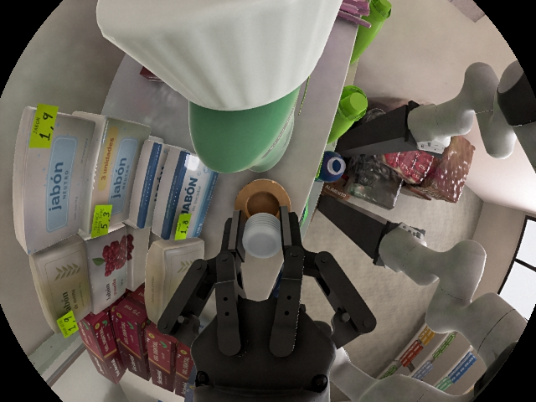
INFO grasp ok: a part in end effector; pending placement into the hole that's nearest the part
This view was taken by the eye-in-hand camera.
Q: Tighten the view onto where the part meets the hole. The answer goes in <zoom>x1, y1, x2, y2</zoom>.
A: <zoom>200, 170, 310, 280</zoom>
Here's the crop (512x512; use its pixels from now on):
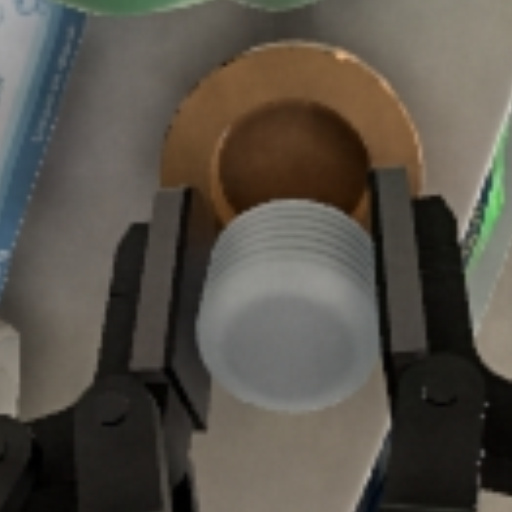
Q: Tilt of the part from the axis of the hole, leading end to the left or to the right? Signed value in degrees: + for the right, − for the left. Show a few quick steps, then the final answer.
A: Leading end at [295, 274]
20 mm back along its center line: [287, 340]
If it were straight, that would be at [290, 312]
The difference has a component of 3.5 px to the left
At about 6.4 px/mm, that's 3.5 / 6.4 = 0.5 mm
Its tail end leans asin(0.5 / 20) = 1° that way, so its leading end points to the right
Answer: 1
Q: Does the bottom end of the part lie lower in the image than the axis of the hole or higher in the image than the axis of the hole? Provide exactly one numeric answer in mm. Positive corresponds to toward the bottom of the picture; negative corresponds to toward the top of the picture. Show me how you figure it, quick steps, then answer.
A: Leading end at [295, 274], hole at [290, 179]
Gap along the axis ≈ 17.0 mm
Pushed straight in, it lands at [298, 249]
Its miss has a component of 69.4 px toward the bottom of the picture
Scale that way ≈ 5.06 px/mm
Offset = 69.4 / 5.06 = 13.7 mm
Answer: 13.7
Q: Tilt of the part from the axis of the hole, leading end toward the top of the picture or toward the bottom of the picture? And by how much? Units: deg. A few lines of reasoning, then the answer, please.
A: Leading end at [295, 274]
20 mm back along its center line: [287, 340]
If it were straight, that would be at [290, 312]
The difference has a component of 29.4 px toward the bottom of the picture
At about 5.97 px/mm, that's 29.4 / 5.97 = 4.9 mm
Its tail end leans asin(4.9 / 20) = 14° that way, so its leading end points toward the top of the picture
Answer: 14° up
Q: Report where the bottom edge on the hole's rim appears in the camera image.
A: [291, 258]
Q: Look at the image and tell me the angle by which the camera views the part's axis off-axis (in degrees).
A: 31
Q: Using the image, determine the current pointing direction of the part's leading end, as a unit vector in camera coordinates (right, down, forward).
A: [0.04, -0.39, 0.92]
